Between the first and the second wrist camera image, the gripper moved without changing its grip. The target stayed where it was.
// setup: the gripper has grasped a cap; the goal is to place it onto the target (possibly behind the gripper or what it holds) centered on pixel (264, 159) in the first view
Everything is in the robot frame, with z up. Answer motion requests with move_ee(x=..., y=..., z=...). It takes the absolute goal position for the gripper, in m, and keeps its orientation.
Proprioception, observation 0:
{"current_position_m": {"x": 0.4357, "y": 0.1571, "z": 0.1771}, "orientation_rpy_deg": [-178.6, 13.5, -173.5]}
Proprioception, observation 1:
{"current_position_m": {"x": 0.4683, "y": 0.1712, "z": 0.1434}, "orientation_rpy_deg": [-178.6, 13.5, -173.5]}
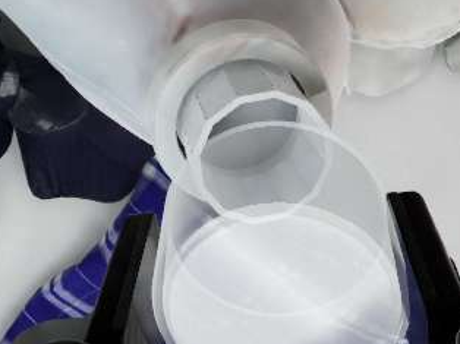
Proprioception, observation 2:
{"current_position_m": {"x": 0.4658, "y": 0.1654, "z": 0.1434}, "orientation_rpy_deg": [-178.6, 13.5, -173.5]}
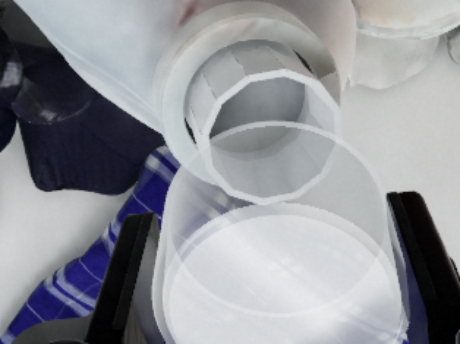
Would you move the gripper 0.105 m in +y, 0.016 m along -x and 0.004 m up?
move_ee(x=0.4498, y=0.2704, z=0.1474)
